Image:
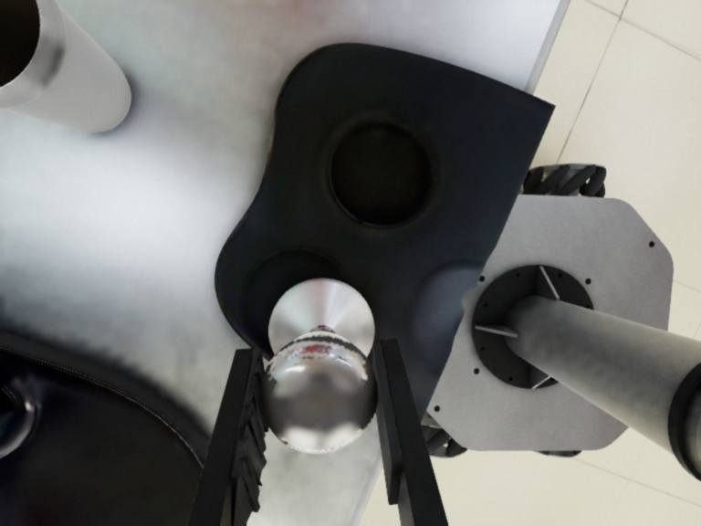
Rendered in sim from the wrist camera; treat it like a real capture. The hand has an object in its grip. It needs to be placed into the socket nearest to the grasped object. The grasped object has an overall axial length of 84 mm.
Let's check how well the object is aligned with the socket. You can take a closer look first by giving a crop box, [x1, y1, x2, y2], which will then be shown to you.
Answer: [190, 220, 470, 500]
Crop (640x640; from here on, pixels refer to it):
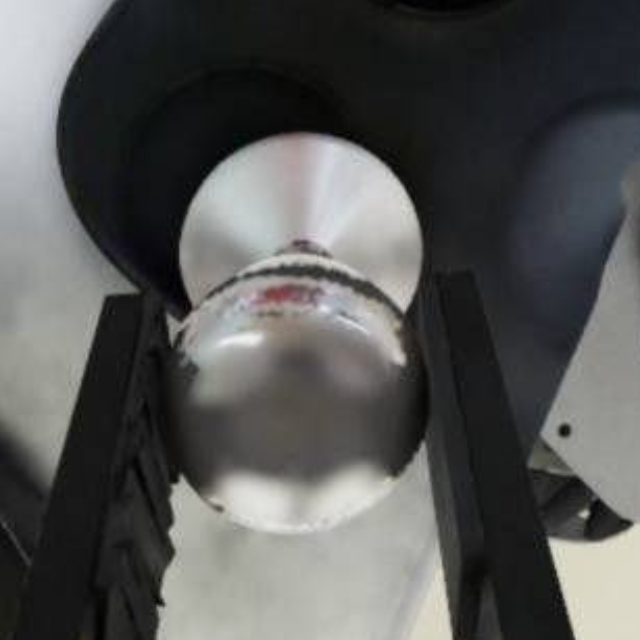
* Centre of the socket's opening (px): [247, 192]
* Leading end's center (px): [302, 248]
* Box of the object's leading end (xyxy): [183, 132, 419, 359]
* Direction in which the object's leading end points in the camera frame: [-0.06, -0.15, 0.99]
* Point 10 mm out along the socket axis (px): [244, 199]
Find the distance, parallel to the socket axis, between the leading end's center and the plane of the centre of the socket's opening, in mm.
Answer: Hard to tell when looking along the axis: probably 4 to 28 mm. A side view would help.
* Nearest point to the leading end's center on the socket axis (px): [243, 200]
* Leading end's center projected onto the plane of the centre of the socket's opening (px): [303, 237]
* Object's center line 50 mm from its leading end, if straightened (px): [298, 315]
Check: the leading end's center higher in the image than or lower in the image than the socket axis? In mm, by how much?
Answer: Lower, 12.0 mm
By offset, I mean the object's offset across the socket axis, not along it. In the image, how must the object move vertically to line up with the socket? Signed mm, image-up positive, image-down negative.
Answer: +12.0 mm
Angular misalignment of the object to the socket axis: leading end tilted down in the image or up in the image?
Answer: Up
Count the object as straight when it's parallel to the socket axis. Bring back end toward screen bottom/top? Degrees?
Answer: Toward screen top, 4°
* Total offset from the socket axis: 18.6 mm
